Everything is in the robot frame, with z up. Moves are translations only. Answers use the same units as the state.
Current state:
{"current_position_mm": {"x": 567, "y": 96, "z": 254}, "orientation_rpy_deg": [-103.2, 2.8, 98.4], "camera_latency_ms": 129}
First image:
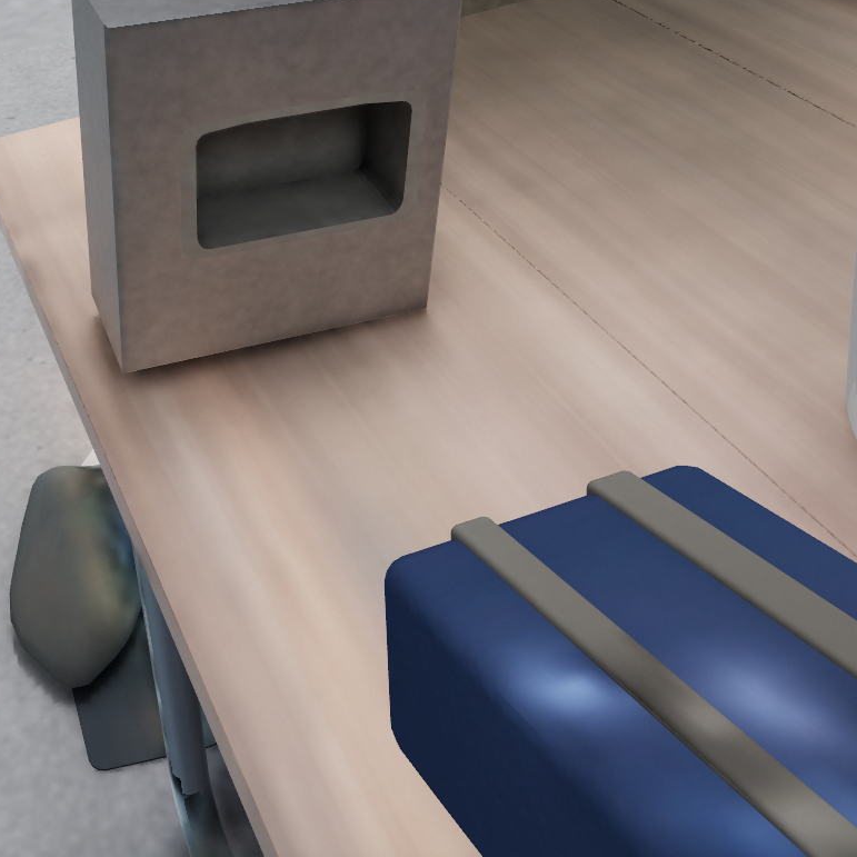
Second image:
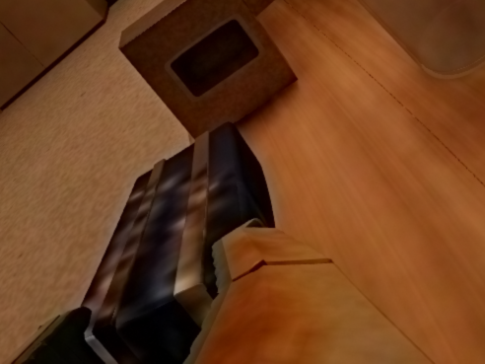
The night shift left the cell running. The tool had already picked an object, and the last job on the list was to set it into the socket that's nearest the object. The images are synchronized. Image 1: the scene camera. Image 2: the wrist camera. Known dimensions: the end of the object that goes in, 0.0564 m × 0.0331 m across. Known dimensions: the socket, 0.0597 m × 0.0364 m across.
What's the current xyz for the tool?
{"x": 567, "y": 96, "z": 254}
